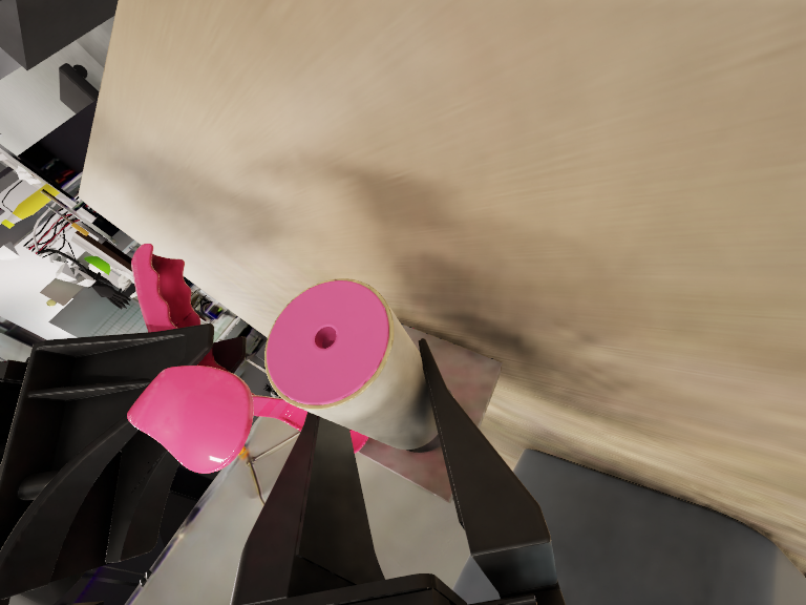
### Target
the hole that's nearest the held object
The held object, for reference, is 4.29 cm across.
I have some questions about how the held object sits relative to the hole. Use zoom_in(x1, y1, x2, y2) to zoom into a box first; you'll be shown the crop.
zoom_in(280, 270, 550, 540)
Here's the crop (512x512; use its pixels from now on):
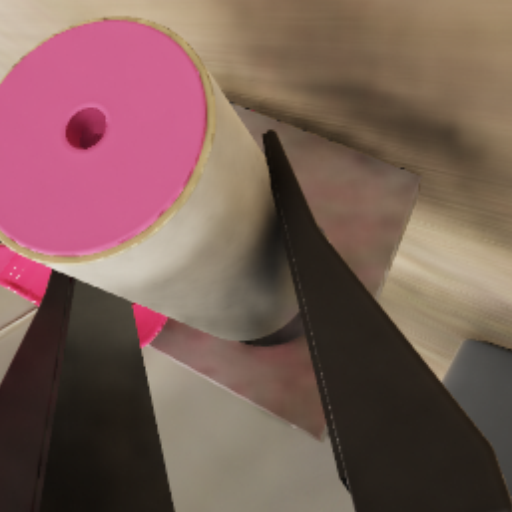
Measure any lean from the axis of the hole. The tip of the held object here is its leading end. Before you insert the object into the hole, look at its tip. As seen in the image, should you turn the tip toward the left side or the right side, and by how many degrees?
The left side, 6 degrees
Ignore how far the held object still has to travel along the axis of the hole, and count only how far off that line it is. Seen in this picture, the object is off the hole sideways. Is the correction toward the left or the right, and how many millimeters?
Toward the right, 3 mm
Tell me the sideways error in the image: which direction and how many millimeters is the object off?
Left, 3 mm
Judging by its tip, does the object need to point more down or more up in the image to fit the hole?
down
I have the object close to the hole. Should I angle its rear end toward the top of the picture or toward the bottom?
Top
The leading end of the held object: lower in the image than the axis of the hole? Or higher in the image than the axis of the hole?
lower
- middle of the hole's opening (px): (264, 269)
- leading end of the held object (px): (242, 260)
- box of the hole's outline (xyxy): [193, 200, 336, 346]
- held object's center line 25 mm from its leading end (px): (217, 239)
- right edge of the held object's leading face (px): (317, 255)
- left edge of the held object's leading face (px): (171, 265)
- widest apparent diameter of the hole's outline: 147 px
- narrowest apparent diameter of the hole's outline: 142 px
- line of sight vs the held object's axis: 19°
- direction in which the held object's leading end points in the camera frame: [0.27, 0.46, 0.85]
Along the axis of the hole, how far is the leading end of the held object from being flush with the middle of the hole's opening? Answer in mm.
Can't tell exactly from nearly end-on: roughly 19 to 43 mm. A side view would settle it.
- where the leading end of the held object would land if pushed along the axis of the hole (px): (254, 279)
